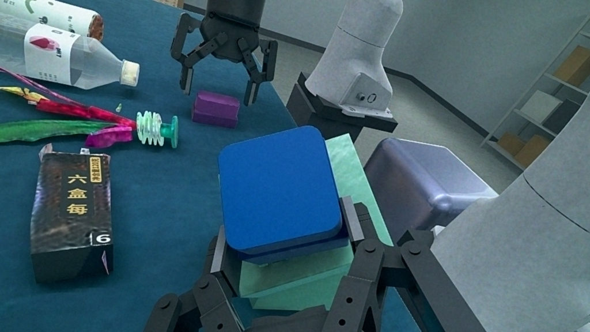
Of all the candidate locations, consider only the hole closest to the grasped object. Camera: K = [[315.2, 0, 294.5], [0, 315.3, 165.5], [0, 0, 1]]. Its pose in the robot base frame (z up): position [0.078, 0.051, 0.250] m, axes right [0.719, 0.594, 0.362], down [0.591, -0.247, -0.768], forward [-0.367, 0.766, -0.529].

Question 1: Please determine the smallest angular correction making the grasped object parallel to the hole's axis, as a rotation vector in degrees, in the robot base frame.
[-1, 0, 0]
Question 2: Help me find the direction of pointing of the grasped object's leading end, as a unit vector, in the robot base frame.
[0.00, 0.71, -0.70]
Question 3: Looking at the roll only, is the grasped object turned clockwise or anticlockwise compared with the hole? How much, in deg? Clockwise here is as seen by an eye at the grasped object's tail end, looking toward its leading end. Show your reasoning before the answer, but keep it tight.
Across its leading end, its midline runs from (250, 219) to (338, 199)
Matched to the hole, that would run from (251, 223) to (337, 196)
So it's rolled about 5° clockwise
=> clockwise, 5°
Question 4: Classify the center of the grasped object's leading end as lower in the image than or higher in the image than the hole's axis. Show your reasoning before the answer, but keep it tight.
Leading end at (293, 209), hole at (292, 209)
Gap along the axis ≈ 6.5 mm
Pushed straight in, it lands at (295, 212)
Its miss has a component of 3.0 px toward the bottom of the picture
Scale that way ≈ 1.32 px/mm
Offset = 3.0 / 1.32 = 2.3 mm
=> lower
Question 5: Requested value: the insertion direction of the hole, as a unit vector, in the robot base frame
[0.00, 0.70, -0.72]
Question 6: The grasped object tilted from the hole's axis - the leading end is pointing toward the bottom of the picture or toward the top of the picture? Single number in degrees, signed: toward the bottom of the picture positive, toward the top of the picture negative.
-1
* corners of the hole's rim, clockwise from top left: (240, 182), (321, 156), (350, 239), (259, 267)
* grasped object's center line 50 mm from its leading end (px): (279, 189)
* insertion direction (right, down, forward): [0.15, 0.38, 0.91]
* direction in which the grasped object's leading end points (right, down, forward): [0.17, 0.36, 0.92]
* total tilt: 1°
